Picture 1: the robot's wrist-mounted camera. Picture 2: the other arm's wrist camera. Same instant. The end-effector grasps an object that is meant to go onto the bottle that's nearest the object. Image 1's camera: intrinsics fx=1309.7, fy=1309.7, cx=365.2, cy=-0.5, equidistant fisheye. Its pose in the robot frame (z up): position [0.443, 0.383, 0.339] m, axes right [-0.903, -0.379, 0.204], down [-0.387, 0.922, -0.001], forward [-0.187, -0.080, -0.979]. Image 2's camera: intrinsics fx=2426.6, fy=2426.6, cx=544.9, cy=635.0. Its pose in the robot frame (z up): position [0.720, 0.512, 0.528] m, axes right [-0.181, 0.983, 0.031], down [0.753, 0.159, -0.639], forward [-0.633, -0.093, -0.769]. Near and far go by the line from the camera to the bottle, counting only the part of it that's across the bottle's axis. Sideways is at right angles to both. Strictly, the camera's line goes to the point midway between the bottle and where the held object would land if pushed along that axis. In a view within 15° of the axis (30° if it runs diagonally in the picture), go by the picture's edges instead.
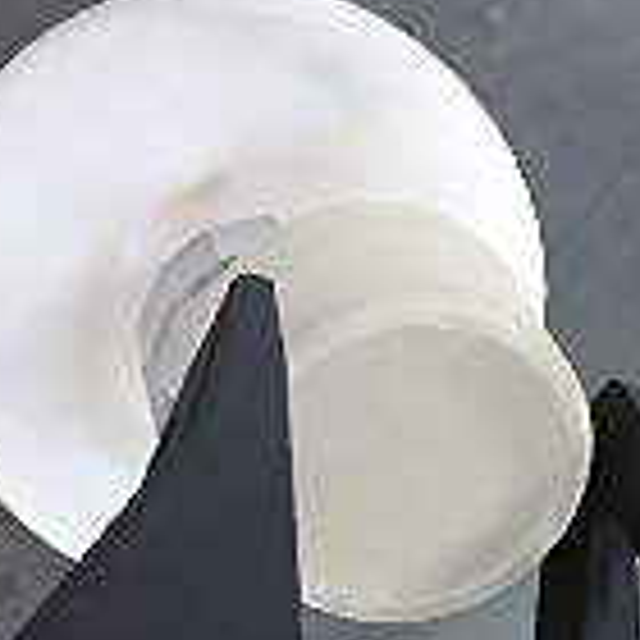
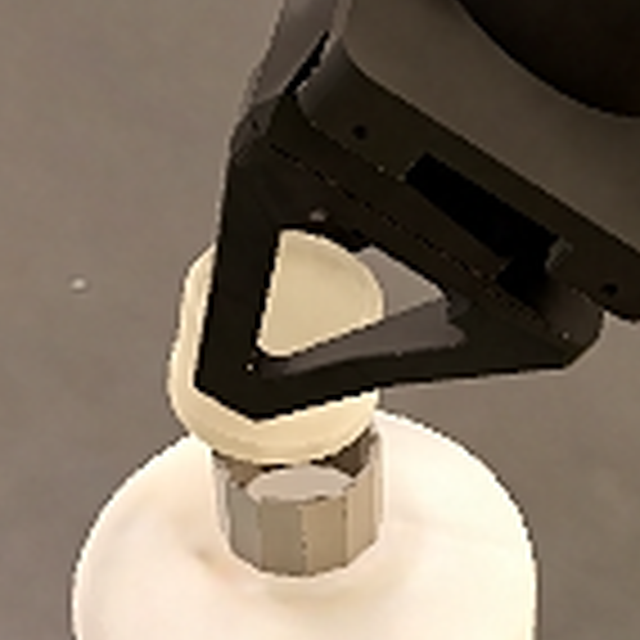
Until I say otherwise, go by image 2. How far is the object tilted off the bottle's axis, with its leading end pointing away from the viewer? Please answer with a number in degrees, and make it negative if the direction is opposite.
+2

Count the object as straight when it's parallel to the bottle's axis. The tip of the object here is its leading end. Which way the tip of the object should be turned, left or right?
It should be turned to the right.

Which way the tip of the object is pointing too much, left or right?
It points too much to the left.

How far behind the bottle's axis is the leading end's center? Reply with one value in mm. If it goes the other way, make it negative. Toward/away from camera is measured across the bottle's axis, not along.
+8.5
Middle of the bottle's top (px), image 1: (282, 380)
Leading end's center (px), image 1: (368, 368)
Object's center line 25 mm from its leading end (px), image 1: (410, 473)
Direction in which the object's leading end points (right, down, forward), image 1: [-0.16, -0.14, 0.98]
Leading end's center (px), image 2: (273, 390)
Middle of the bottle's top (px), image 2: (296, 444)
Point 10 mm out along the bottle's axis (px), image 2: (293, 407)
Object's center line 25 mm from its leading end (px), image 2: (285, 296)
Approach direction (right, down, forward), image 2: [-0.03, 0.64, 0.77]
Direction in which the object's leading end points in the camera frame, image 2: [-0.18, 0.62, 0.77]
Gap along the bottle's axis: 6.3 mm
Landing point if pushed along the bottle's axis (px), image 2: (275, 414)
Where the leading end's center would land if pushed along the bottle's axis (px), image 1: (357, 353)

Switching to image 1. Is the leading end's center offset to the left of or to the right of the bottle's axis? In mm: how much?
Right, 9.0 mm

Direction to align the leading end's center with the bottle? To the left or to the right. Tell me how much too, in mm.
Left, 9.0 mm
